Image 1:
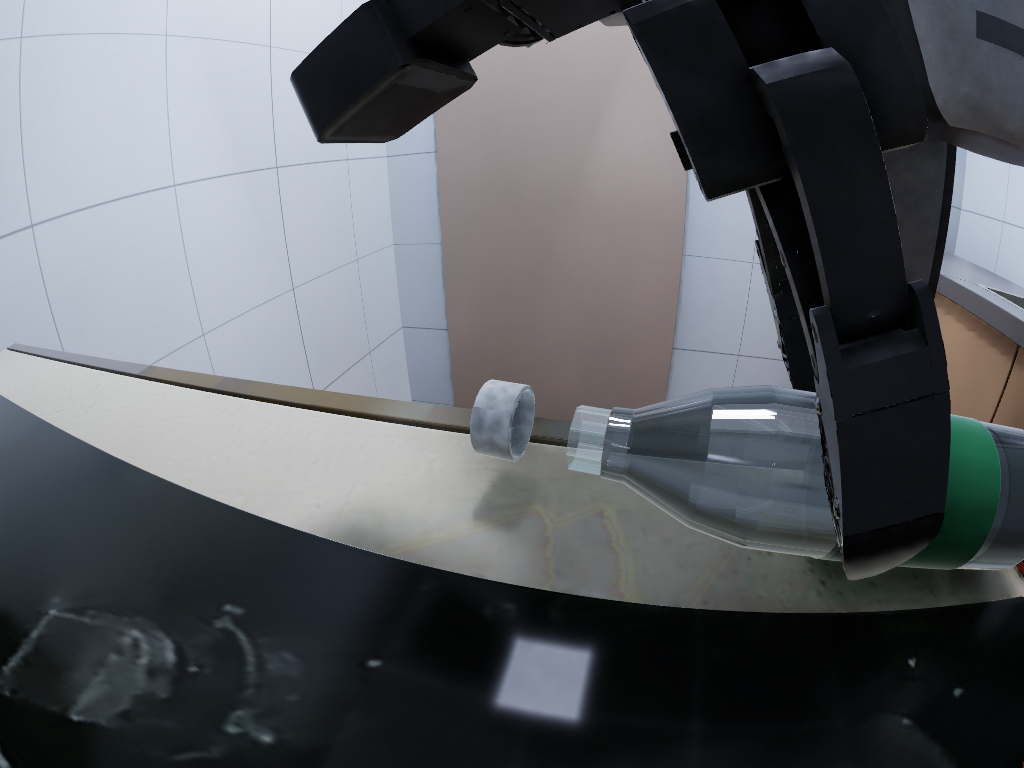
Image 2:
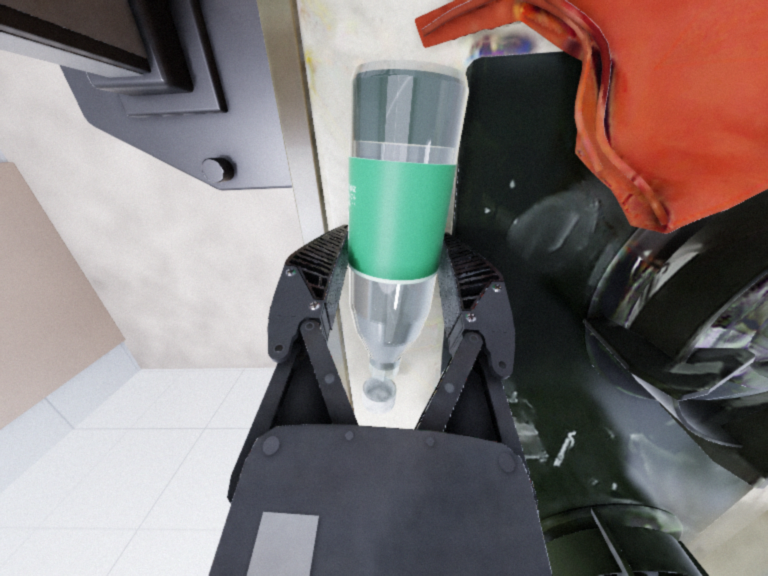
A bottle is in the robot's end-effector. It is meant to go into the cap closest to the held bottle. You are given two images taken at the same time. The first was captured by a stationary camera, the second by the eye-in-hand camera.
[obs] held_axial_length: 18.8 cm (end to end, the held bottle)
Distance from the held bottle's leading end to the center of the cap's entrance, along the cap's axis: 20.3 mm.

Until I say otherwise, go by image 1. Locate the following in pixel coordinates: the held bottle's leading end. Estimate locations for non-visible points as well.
x=574, y=436
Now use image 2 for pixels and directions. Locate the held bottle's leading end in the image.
x=383, y=370
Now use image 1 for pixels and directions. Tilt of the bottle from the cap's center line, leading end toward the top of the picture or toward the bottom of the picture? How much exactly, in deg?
0°
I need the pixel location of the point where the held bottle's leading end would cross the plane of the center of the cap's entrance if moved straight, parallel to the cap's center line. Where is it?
x=521, y=426
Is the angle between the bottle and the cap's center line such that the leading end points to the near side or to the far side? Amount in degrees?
0°
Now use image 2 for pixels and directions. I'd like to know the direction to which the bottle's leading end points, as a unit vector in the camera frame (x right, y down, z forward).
[-0.07, 0.88, 0.47]
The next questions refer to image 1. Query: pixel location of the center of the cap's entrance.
x=522, y=423
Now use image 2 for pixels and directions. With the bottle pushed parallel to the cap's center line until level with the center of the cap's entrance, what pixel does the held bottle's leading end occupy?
x=382, y=387
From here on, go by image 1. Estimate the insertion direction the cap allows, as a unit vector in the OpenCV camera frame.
[-0.93, -0.15, 0.33]
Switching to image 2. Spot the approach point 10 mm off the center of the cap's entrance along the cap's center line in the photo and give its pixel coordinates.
x=380, y=379
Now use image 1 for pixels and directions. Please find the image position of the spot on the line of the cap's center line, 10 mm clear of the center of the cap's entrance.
x=548, y=428
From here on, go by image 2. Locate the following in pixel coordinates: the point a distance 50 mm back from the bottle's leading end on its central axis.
x=388, y=318
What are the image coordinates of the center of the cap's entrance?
x=379, y=387
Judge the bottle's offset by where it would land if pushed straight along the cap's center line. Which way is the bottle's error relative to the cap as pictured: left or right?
Right
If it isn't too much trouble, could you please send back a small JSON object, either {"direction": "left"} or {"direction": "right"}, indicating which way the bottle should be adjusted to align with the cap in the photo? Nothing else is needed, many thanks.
{"direction": "left"}
